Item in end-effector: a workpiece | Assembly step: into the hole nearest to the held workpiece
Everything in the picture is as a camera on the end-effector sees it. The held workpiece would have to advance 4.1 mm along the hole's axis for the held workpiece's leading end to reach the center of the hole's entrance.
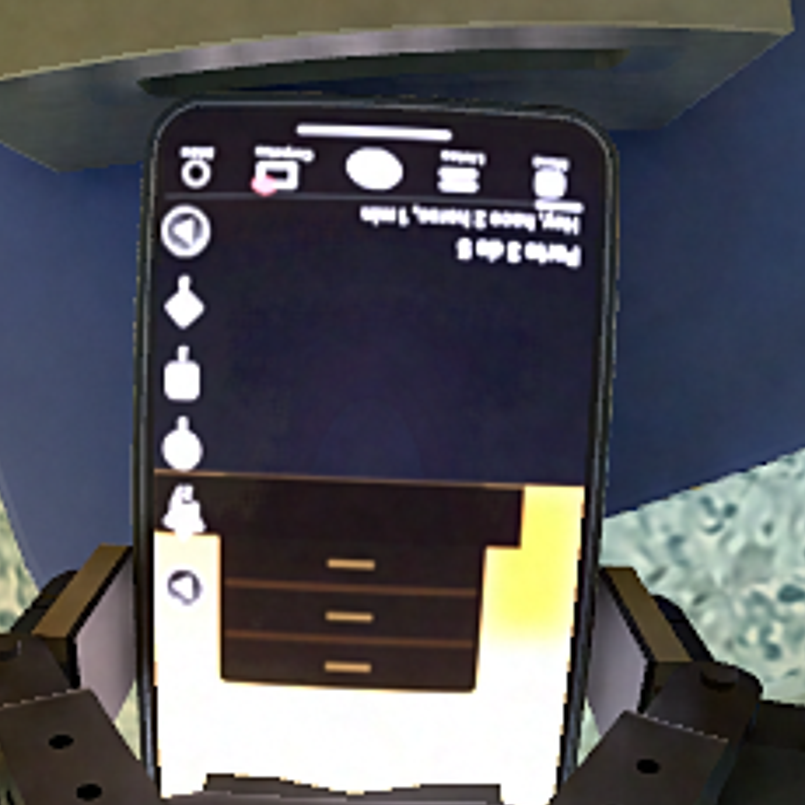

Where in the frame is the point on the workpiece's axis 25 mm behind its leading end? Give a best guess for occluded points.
(378, 249)

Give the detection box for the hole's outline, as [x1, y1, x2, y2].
[132, 48, 634, 99]

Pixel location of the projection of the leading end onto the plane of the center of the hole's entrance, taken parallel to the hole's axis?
(383, 75)

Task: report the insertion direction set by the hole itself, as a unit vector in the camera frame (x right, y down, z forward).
[-0.07, -0.99, -0.12]

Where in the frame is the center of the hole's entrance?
(384, 65)

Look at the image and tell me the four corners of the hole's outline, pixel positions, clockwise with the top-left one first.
(132, 79), (634, 48), (616, 69), (151, 99)

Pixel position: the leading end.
(385, 99)

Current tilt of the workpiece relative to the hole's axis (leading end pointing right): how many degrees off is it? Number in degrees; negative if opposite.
+7

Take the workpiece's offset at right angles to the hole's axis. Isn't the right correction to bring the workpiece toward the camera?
Yes

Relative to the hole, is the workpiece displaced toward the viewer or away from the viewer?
Away from the viewer
